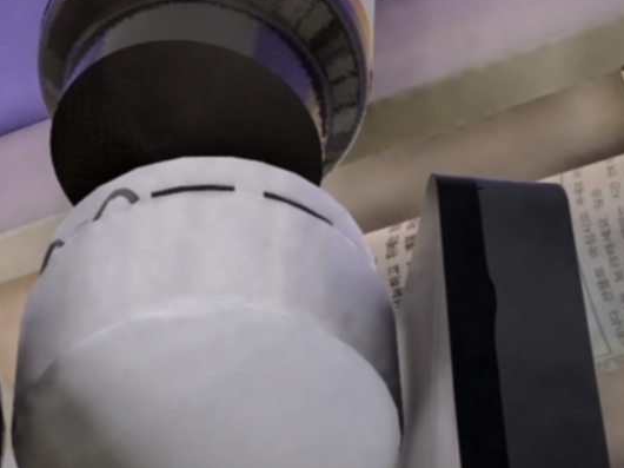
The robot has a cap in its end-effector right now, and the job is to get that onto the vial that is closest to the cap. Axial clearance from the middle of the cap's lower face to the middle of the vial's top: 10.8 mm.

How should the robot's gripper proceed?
Swing the cap's back end 6 degrees left, pivoting on its leading end. Move the cap 3.1 mm left and 1.8 mm closer to the camera. Then guide it straight on.
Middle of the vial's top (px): (186, 159)
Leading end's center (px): (210, 291)
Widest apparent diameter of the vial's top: 276 px
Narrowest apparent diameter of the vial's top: 221 px
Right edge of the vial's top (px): (321, 185)
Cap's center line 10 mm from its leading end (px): (210, 407)
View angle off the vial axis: 36 degrees
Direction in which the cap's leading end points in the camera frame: [-0.09, -0.61, 0.79]
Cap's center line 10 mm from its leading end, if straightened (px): (190, 405)
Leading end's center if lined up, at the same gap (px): (164, 260)
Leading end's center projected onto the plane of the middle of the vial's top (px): (228, 189)
